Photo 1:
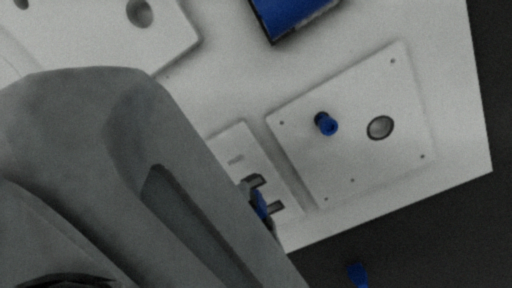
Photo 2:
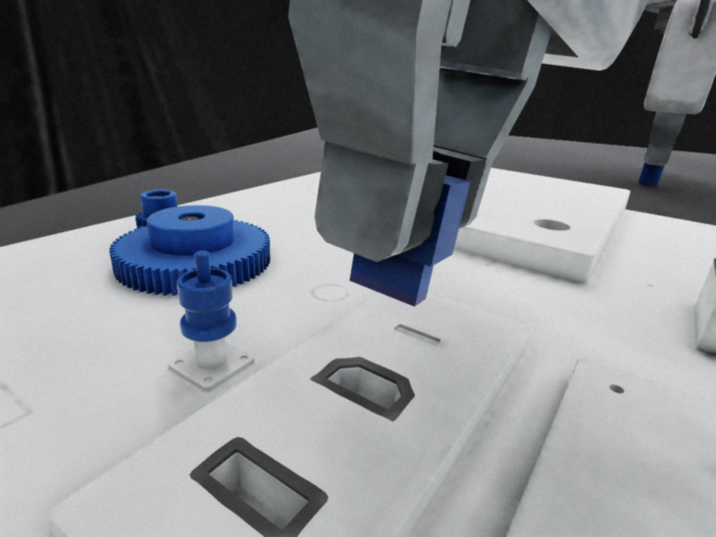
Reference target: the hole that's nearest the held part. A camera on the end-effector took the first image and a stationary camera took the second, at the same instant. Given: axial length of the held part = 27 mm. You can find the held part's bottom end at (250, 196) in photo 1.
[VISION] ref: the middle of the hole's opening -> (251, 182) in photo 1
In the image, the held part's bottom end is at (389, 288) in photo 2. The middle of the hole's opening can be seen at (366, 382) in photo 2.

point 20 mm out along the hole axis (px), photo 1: (251, 196)
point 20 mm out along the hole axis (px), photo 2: (371, 312)
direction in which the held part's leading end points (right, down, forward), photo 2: [-0.16, 0.92, 0.35]
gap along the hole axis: 25.1 mm
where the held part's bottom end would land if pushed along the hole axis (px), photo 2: (381, 377)
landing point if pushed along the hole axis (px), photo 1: (251, 178)

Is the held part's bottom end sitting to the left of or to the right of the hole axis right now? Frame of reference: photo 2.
right

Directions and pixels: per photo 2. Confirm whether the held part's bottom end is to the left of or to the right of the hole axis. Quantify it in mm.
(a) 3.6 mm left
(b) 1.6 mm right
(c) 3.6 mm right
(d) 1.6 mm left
c

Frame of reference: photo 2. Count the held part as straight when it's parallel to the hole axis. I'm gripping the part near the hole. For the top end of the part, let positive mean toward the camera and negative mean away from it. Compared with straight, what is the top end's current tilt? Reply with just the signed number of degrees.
-4

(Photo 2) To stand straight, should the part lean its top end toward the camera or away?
toward

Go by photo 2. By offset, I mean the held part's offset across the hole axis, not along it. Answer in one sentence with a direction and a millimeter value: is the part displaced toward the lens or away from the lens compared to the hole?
It is displaced 2.4 mm away from the lens.

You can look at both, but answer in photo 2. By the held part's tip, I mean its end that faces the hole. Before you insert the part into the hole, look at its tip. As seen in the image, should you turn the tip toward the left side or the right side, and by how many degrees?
The right side, 6 degrees

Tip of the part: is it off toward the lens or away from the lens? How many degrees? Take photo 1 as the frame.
Away from the lens, 7°

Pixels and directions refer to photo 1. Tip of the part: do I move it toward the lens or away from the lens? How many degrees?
Toward the lens, 7°

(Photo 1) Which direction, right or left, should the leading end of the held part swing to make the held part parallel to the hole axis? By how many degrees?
1° left

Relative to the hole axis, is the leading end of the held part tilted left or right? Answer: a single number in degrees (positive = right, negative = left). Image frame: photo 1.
1

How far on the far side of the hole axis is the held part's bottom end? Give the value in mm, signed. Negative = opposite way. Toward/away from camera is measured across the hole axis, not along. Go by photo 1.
-4.3
